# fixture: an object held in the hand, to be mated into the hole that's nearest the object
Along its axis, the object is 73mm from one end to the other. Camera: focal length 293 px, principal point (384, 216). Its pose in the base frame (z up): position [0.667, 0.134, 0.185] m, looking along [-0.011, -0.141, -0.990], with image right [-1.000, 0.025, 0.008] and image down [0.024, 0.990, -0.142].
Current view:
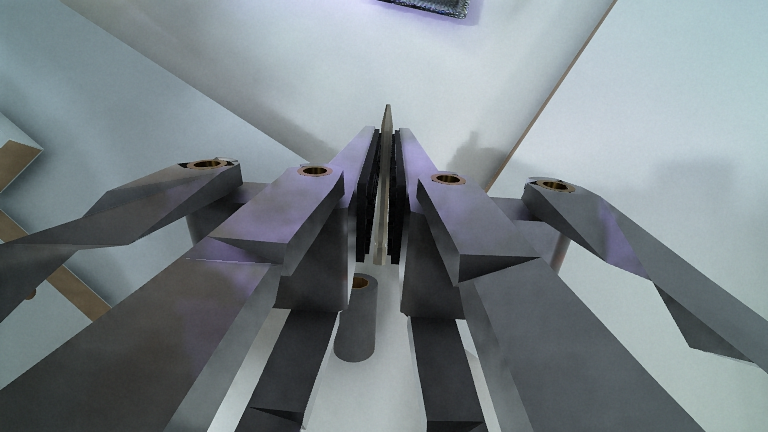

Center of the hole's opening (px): (356, 282)
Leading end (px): (379, 263)
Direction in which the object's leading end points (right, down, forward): [-0.06, 0.98, 0.18]
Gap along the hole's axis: 12 mm
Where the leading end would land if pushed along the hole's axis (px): (378, 285)
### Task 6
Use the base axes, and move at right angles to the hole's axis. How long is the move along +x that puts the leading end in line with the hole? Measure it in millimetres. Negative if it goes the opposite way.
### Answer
11
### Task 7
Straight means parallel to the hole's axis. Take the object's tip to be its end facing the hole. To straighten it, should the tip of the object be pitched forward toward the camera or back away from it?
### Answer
The tip should be pitched back away from the camera.
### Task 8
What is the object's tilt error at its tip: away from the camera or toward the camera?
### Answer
The tip is off by 4° toward the camera.
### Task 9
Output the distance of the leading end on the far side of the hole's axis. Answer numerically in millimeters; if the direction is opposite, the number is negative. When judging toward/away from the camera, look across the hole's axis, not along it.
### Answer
-2
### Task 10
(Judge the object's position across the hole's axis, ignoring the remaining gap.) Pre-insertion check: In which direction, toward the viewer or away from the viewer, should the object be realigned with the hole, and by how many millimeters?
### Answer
Away from the viewer, 2 mm
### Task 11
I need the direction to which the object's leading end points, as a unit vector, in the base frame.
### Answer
[0.08, 0.94, -0.32]
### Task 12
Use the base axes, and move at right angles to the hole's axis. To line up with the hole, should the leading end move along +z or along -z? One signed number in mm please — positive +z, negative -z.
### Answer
-2
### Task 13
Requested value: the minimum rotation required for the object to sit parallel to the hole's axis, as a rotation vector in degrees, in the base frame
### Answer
[-4, 0, 0]
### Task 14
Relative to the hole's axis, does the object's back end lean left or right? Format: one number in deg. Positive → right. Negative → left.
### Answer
0
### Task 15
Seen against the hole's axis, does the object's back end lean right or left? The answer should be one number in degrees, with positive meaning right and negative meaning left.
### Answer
0
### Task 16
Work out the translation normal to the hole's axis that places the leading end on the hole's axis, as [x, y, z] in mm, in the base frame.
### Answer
[10.8, -1.6, -1.6]
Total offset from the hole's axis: 11 mm
